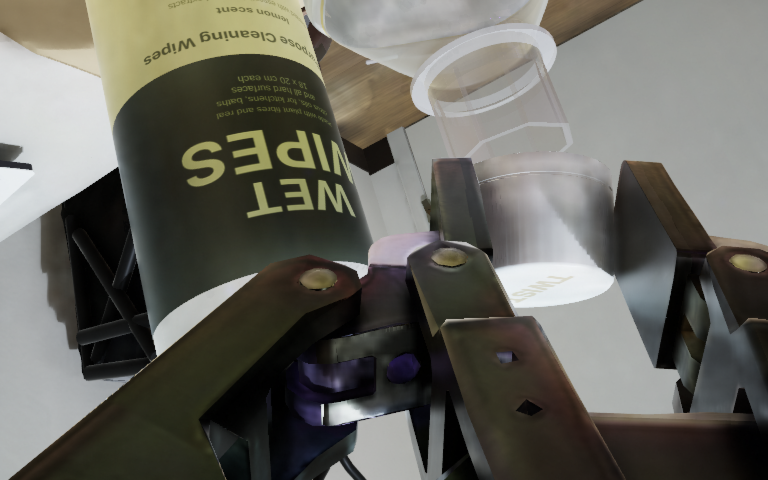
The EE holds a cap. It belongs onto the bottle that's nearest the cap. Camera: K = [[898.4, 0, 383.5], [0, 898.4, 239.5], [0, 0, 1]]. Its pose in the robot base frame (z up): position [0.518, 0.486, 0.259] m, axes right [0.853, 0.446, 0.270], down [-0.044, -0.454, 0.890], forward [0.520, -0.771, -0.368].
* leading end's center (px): (529, 184)
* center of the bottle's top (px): (514, 155)
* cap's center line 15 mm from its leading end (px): (534, 255)
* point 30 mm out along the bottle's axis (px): (563, 286)
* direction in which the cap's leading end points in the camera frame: [-0.01, -0.94, 0.33]
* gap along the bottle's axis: 9.2 mm
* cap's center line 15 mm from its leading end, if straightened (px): (554, 251)
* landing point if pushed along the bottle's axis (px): (514, 145)

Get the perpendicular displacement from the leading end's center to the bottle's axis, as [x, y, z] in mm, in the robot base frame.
[2.9, -3.9, 0.0]

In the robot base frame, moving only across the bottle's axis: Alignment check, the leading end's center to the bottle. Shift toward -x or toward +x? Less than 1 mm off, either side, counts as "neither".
+x

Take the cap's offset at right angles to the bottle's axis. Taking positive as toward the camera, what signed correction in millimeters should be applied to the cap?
-4.8 mm

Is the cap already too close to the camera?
Yes

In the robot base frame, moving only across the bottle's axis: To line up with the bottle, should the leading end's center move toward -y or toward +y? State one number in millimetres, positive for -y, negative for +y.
+3.9

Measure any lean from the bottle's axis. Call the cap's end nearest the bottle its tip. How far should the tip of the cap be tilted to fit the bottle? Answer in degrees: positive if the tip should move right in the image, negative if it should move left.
-15.3°

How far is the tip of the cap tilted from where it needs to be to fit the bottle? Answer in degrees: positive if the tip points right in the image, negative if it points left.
+15.3°
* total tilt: 15.4°
